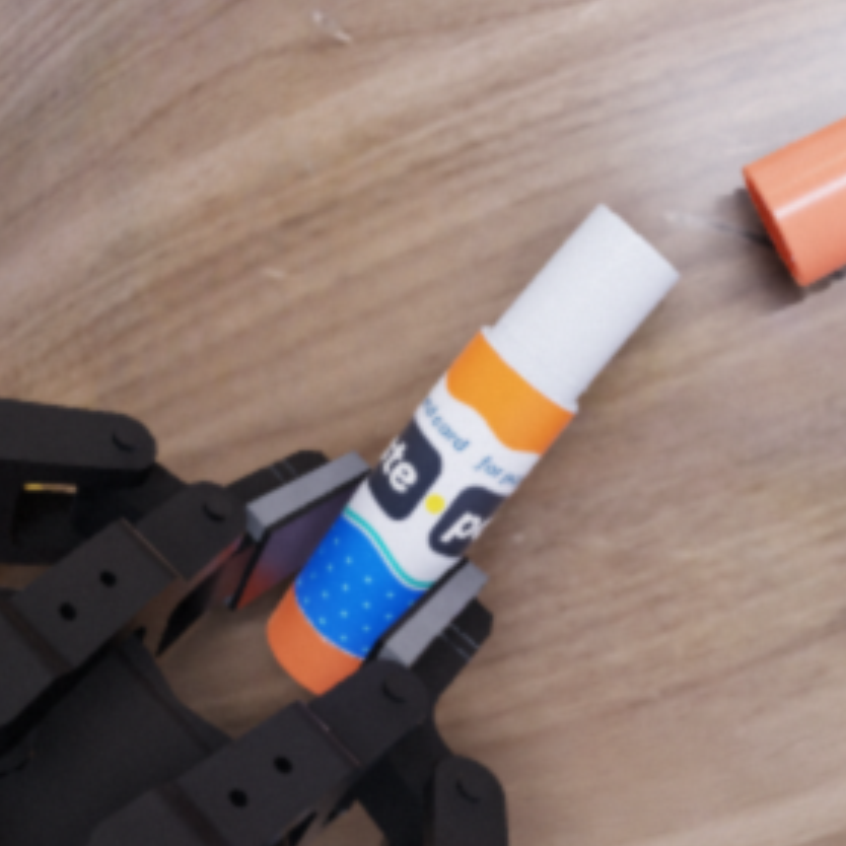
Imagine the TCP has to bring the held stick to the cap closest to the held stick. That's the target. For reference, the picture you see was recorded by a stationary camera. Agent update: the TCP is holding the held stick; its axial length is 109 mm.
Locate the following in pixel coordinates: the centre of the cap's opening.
(771, 227)
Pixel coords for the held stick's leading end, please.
(640, 240)
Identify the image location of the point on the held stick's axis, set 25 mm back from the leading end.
(552, 341)
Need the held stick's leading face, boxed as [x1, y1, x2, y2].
[600, 203, 680, 277]
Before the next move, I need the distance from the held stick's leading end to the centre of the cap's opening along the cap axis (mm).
22.8
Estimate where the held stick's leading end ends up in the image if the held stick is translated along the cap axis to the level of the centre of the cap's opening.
(747, 183)
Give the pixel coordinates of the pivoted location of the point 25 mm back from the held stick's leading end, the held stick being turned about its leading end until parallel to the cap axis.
(525, 304)
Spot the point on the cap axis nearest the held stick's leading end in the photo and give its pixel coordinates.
(662, 285)
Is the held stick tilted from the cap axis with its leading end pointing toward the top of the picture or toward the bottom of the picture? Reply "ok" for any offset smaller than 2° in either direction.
Up
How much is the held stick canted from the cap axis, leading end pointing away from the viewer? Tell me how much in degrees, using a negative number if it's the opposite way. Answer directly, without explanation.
+5.3
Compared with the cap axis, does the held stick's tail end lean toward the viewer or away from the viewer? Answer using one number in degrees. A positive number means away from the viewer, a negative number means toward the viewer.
-5.3
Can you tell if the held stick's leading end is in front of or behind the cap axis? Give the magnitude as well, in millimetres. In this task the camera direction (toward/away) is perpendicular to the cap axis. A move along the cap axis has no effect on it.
Can't tell exactly from this view: probably between 16.0 mm in front and 10.0 mm behind. A closer look or another angle would help.
